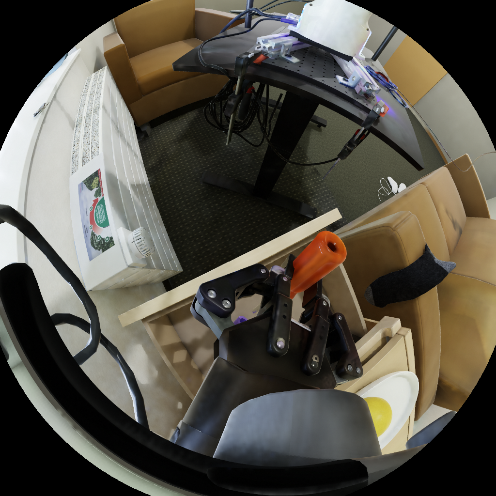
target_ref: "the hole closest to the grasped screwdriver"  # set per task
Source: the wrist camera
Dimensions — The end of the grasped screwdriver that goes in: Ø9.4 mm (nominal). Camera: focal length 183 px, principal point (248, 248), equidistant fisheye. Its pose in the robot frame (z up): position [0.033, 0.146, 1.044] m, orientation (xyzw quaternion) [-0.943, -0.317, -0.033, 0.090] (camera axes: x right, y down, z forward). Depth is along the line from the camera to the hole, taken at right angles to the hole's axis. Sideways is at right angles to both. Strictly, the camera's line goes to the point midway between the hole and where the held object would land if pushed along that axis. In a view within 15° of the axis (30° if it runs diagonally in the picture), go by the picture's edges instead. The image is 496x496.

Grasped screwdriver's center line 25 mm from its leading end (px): (258, 308)
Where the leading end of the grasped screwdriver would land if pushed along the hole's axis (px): (243, 322)
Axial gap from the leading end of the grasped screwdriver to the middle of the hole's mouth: 29.2 mm
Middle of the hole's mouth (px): (243, 321)
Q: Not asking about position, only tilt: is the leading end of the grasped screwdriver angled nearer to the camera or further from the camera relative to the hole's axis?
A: Further
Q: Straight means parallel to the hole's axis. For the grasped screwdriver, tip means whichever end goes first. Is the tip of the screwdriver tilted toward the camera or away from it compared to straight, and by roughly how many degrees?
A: Away from the camera, 28°
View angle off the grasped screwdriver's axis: 25°
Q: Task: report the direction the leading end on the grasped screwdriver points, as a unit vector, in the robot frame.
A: [0.09, -0.47, -0.88]
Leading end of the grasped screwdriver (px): (253, 312)
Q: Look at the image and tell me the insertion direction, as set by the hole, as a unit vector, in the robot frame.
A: [0.00, -0.83, -0.55]
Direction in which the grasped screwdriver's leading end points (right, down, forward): [-0.31, 0.56, 0.77]
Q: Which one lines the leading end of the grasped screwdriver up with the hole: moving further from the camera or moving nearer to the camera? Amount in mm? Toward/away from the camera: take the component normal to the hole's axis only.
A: Unclear from this view: probably between 4.0 mm nearer and 8.0 mm further. I'd look again from closer, or from another side.
